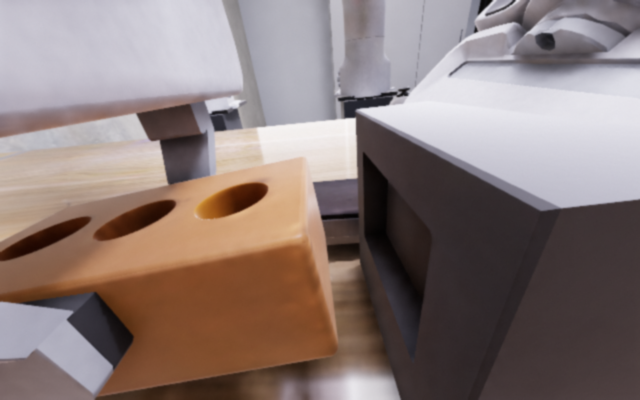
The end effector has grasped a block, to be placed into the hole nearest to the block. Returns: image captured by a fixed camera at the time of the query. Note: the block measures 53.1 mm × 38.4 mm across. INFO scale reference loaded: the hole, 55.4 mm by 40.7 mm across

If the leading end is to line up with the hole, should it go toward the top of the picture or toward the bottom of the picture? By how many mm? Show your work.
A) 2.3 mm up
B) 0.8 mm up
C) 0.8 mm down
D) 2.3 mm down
Leading end at (319, 235), hole at (382, 235)
Gap along the axis ≈ 20.0 mm
Pushed straight in, it lands at (382, 227)
Its miss has a component of 7.4 px toward the top of the picture
Scale that way ≈ 3.17 px/mm
Offset = 7.4 / 3.17 = 2.3 mm
So: D
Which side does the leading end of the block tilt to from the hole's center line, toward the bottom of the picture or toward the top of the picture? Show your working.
Leading end at (319, 235)
50 mm back along its center line: (171, 264)
If it were straight, that would be at (165, 252)
The difference has a component of 12.4 px toward the bottom of the picture
At about 3.14 px/mm, that's 12.4 / 3.14 = 3.9 mm
Its rear end leans asin(3.9 / 50) = 4° that way, so its leading end points toward the top of the picture
So: up
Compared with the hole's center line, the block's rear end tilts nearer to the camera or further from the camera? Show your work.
If it were straight, the block would be seen about 91° from end-on
It's seen about 94° from end-on
Its rear end leans 94 - 91 = 3° further from the camera, so its leading end points nearer to the camera
So: further
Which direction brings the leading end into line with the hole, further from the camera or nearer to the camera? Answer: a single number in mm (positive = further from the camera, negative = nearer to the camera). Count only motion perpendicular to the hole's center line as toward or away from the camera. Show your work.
Leading end at (319, 235), hole at (382, 235)
Gap along the axis ≈ 20.0 mm
Pushed straight in, it lands at (382, 227)
Its miss has a component of 0.5 px nearer to the camera
Scale that way ≈ 0.78 px/mm
Offset = 0.5 / 0.78 = 0.6 mm
So: 0.6
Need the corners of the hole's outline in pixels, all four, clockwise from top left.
(362, 150), (433, 233), (413, 365), (364, 235)
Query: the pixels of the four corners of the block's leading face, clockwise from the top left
(306, 154), (325, 234), (340, 355), (306, 237)
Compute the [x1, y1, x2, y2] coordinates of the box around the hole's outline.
[362, 150, 433, 365]
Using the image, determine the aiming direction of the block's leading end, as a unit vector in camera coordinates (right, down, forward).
[0.98, -0.20, -0.05]
